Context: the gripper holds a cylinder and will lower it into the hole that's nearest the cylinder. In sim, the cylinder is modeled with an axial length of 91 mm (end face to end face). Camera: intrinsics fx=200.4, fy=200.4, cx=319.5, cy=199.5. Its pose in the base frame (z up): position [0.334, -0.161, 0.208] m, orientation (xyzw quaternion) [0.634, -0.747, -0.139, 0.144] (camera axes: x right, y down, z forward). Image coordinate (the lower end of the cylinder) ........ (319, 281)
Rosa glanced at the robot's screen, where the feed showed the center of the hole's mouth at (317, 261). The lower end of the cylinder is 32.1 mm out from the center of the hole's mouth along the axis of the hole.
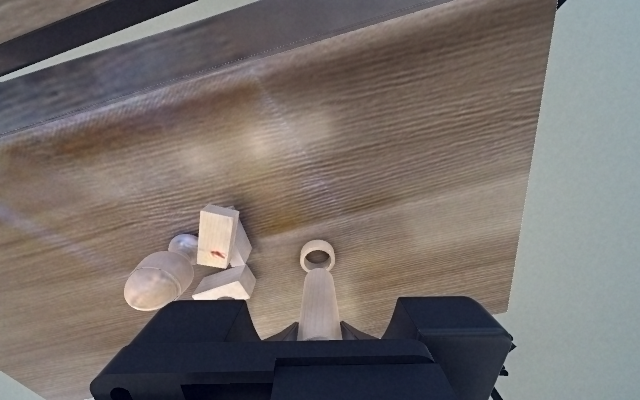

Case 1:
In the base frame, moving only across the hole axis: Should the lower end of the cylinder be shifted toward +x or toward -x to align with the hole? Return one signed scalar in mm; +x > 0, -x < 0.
0.1
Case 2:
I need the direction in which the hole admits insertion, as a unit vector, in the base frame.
[0.00, 0.00, -1.00]
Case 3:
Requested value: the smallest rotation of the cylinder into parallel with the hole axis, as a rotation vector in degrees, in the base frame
[-1, -17, 0]
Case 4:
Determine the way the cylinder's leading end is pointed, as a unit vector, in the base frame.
[-0.30, 0.02, -0.95]
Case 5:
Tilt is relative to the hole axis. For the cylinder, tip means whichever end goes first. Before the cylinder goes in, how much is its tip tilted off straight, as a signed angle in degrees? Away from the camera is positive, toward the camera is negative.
+17°
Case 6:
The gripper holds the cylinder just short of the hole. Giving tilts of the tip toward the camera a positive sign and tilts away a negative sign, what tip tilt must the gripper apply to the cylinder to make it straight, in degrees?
+17°
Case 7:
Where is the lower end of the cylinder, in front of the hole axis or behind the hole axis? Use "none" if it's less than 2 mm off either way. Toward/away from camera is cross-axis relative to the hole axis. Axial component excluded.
none
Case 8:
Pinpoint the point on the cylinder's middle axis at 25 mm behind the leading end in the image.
(319, 295)
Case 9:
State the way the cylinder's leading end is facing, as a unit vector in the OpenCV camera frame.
[-0.01, -0.10, 1.00]
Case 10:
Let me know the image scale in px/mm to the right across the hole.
0.8
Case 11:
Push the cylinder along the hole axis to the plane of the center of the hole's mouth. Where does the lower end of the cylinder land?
(318, 261)
